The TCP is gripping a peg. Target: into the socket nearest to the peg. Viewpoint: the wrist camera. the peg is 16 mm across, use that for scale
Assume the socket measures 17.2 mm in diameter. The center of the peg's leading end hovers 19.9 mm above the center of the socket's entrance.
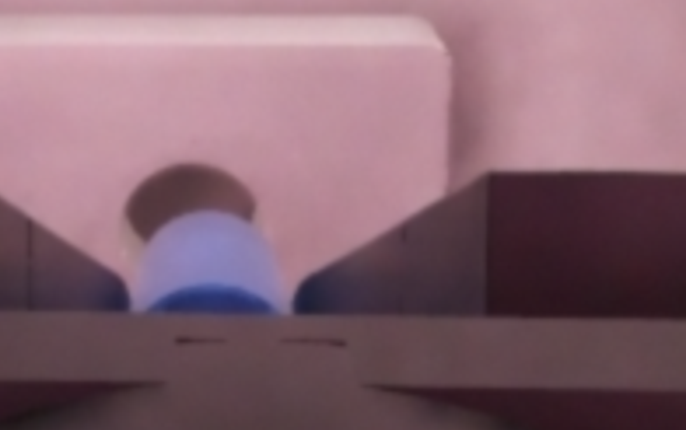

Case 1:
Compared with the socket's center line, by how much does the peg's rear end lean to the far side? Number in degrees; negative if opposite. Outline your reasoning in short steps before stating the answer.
Leading end at x=208, y=281
10 mm back along its center line: x=209, y=297
If it were straight, that would be at x=210, y=317
The difference has a component of 19.1 px to the near side
At about 8.88 px/mm, that's 19.1 / 8.88 = 2.2 mm
Its rear end leans asin(2.2 / 10) = 13° that way, so its leading end points to the far side
Answer: -13

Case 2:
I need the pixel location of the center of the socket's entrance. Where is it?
x=191, y=232

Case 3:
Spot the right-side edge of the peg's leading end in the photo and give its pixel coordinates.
x=281, y=279

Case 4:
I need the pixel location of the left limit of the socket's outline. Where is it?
x=119, y=235

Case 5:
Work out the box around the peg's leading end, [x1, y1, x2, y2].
[136, 209, 281, 353]

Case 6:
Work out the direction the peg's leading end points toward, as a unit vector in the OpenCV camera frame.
[0.04, -0.03, 1.00]

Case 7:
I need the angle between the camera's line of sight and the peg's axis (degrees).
9

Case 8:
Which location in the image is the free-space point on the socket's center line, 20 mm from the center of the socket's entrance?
x=193, y=295

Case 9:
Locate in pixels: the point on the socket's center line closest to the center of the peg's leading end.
x=193, y=294

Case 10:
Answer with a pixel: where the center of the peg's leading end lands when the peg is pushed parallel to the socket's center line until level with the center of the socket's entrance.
x=205, y=220
